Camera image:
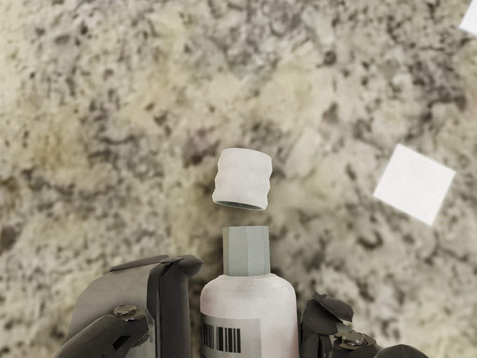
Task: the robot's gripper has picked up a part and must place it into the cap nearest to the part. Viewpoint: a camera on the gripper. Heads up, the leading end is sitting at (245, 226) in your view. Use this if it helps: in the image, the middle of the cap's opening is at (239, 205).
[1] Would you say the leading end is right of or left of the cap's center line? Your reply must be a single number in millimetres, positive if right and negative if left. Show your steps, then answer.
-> Leading end at (245, 226), cap at (239, 205)
Gap along the axis ≈ 7.6 mm
Pushed straight in, it lands at (248, 205)
Its miss has a component of 9.4 px right
Scale that way ≈ 2.73 px/mm
Offset = 9.4 / 2.73 = 3.4 mm
Answer: 3.4

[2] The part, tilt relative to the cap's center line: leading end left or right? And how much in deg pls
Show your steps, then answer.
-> Leading end at (245, 226)
30 mm back along its center line: (248, 316)
If it were straight, that would be at (232, 315)
The difference has a component of 16.1 px right
At about 2.96 px/mm, that's 16.1 / 2.96 = 5.4 mm
Its tail end leans asin(5.4 / 30) = 10° that way, so its leading end points left
Answer: Left, 10 deg
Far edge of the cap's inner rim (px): (239, 207)
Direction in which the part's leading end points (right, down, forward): [-0.03, -0.98, 0.18]
